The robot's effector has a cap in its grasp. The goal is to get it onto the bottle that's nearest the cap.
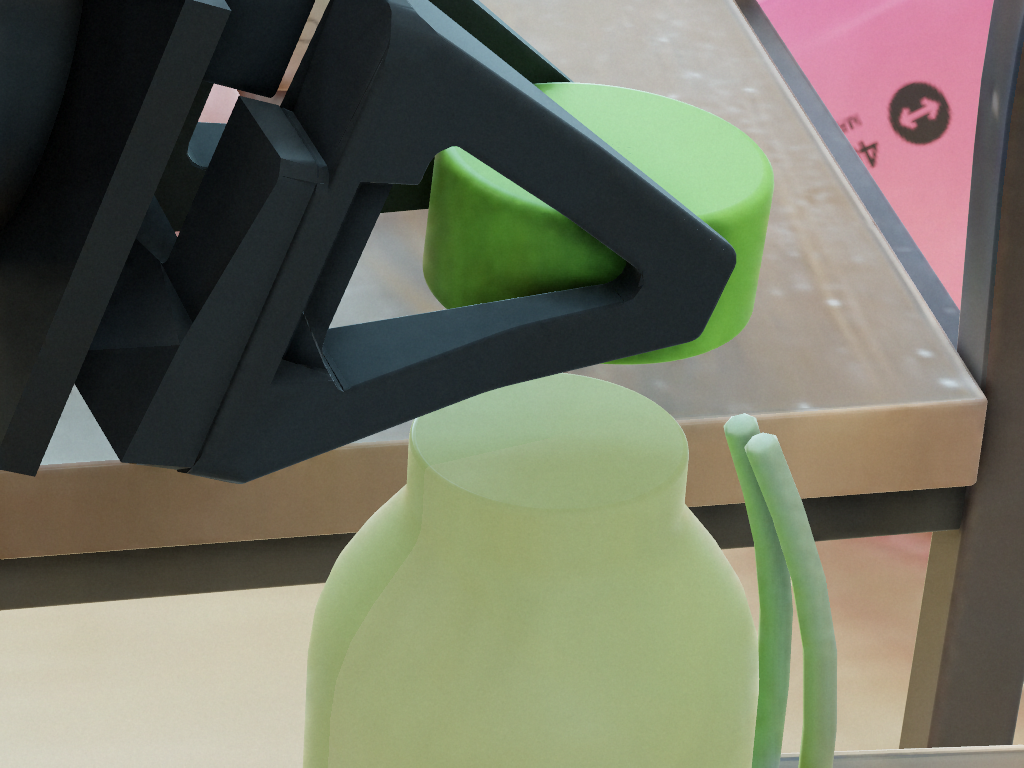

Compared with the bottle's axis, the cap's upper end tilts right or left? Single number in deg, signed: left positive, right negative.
-4
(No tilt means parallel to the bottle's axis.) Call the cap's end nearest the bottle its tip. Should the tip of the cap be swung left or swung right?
It should be swung right.
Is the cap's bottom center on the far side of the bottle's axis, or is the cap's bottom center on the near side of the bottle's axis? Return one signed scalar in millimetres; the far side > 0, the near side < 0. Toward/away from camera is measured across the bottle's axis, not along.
2.3
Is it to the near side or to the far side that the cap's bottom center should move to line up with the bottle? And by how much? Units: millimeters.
2.3 mm to the near side
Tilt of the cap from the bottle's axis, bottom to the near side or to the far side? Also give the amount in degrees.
1 degree to the near side
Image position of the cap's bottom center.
(587, 286)
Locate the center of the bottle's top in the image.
(549, 437)
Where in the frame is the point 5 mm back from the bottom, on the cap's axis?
(592, 256)
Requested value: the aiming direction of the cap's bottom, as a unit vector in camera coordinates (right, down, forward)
[-0.12, 0.87, 0.47]
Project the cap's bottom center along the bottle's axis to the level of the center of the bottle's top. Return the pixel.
(577, 431)
